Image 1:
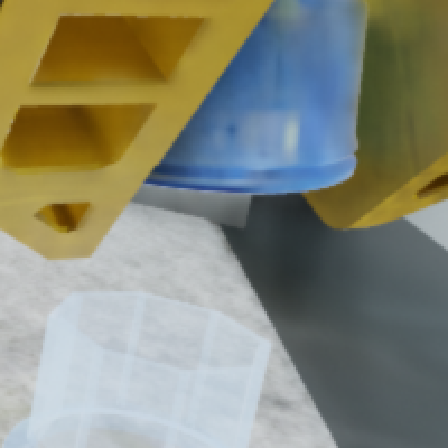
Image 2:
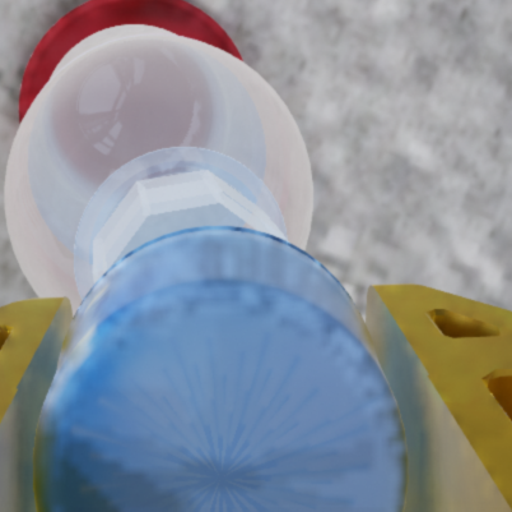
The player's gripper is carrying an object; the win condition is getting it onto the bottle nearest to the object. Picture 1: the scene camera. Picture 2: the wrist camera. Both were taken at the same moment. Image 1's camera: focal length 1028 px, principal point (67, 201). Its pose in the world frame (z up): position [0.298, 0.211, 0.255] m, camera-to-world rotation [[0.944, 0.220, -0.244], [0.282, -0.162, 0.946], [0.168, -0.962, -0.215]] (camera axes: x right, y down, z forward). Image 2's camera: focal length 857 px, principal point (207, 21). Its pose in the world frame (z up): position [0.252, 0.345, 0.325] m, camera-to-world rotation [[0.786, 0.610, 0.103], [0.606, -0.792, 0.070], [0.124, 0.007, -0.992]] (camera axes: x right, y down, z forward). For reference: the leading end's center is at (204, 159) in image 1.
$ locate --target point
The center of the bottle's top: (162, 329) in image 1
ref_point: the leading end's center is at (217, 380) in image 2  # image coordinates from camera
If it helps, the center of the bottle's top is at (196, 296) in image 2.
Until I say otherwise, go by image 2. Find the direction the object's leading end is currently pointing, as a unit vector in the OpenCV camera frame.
[0.00, 0.01, 1.00]
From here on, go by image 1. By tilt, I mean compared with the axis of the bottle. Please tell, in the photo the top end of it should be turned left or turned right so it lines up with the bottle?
right
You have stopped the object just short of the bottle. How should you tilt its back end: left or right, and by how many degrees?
Right, 6°
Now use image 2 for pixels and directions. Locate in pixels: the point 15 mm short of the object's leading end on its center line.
(219, 453)
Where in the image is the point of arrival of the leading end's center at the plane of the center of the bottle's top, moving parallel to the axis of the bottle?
(195, 311)
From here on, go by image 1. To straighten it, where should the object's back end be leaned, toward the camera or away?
It should be leaned away from the camera.
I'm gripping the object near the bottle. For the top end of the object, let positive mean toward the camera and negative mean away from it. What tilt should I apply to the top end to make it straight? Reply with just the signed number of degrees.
-3
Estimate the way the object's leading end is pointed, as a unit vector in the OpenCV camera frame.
[-0.05, 0.97, 0.25]
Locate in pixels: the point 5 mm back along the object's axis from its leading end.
(208, 114)
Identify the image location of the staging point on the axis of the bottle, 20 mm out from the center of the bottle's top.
(195, 162)
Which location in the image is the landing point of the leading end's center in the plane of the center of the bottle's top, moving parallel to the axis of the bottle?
(168, 335)
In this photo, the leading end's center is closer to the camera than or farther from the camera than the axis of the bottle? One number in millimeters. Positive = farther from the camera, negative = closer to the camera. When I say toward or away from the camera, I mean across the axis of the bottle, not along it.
-1.7
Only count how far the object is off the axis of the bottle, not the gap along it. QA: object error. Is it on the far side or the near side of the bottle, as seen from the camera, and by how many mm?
Near side, 1.7 mm
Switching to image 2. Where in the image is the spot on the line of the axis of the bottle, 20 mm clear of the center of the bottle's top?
(217, 359)
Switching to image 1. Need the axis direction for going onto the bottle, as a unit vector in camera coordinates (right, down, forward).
[-0.17, 0.96, 0.22]
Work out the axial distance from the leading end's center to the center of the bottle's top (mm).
20.8 mm
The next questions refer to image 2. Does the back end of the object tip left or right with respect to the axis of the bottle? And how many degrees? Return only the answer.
left, 6 degrees
